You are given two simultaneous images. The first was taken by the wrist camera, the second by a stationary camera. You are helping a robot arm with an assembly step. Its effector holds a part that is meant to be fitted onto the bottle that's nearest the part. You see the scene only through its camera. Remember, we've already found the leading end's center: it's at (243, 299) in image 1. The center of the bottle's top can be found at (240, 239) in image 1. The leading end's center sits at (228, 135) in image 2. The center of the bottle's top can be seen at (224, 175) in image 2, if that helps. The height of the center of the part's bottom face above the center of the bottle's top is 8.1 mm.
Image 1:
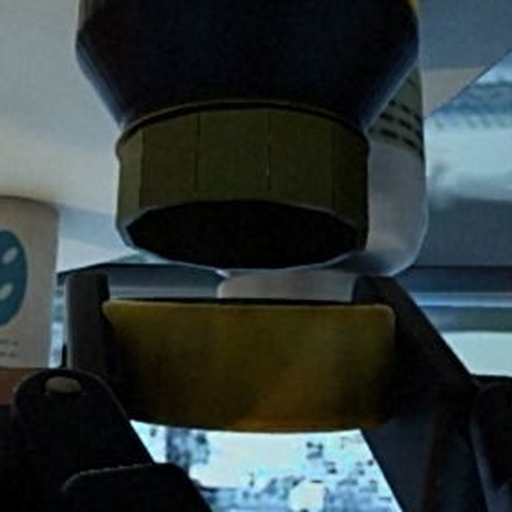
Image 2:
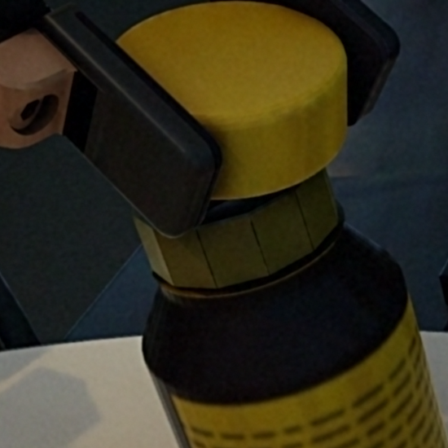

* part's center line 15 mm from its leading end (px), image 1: (242, 404)
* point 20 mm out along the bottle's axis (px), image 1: (238, 377)
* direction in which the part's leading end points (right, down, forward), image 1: [0.02, -1.00, 0.08]
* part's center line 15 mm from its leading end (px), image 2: (222, 61)
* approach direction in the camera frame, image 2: [0.30, 0.83, 0.46]
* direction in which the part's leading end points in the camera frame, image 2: [0.07, 0.78, 0.62]
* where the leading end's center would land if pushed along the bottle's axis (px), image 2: (241, 175)
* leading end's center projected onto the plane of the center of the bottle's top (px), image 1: (243, 246)

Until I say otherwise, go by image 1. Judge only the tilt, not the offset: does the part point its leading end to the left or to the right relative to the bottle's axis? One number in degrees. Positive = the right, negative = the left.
0

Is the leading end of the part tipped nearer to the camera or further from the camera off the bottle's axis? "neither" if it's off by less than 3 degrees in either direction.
nearer

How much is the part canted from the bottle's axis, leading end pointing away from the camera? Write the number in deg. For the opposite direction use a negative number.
-16

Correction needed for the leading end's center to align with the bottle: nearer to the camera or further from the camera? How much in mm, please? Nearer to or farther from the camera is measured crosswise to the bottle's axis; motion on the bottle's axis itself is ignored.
nearer, 3.5 mm

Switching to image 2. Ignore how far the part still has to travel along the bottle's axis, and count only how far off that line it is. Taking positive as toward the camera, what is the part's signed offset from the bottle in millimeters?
+2.0 mm
